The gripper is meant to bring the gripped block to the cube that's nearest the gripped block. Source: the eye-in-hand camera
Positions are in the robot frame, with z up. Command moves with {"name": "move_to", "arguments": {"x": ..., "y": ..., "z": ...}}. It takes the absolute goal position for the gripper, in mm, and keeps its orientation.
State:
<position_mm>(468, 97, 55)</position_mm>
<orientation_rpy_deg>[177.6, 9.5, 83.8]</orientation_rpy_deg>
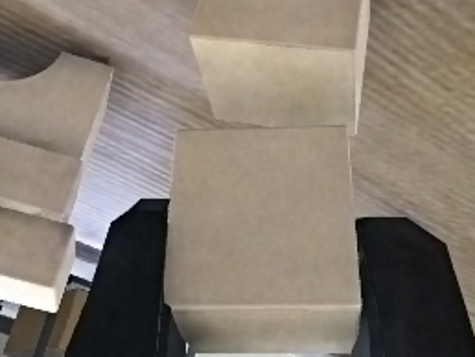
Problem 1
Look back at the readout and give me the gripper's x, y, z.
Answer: (468, 97, 55)
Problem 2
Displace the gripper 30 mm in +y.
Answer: {"name": "move_to", "arguments": {"x": 468, "y": 127, "z": 55}}
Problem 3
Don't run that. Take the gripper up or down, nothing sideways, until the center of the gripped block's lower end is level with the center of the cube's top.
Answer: {"name": "move_to", "arguments": {"x": 468, "y": 97, "z": 43}}
